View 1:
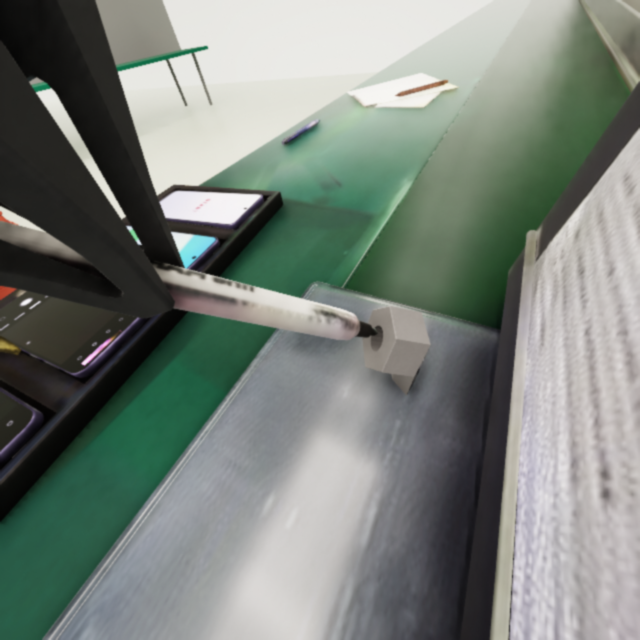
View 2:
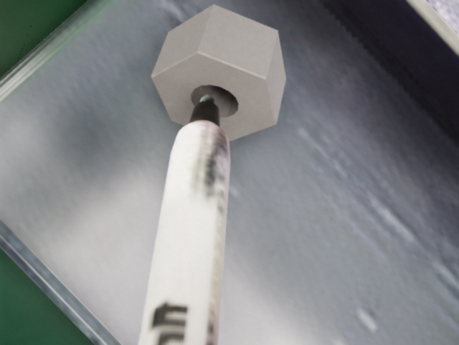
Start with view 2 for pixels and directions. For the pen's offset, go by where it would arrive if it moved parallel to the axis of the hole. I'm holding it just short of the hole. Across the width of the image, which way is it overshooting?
To the left.

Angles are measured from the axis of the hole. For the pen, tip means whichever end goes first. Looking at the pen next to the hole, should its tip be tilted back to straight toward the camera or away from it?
Its tip should be tilted back toward the camera.

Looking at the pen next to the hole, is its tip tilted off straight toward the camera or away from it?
Its tip is tilted off away from the camera.

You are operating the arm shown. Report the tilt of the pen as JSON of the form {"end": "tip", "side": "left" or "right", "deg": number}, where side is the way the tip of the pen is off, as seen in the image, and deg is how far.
{"end": "tip", "side": "left", "deg": 7}

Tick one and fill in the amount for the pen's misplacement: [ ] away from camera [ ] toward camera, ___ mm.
Toward camera, 2 mm

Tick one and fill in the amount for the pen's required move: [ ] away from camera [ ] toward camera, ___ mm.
Away from camera, 2 mm
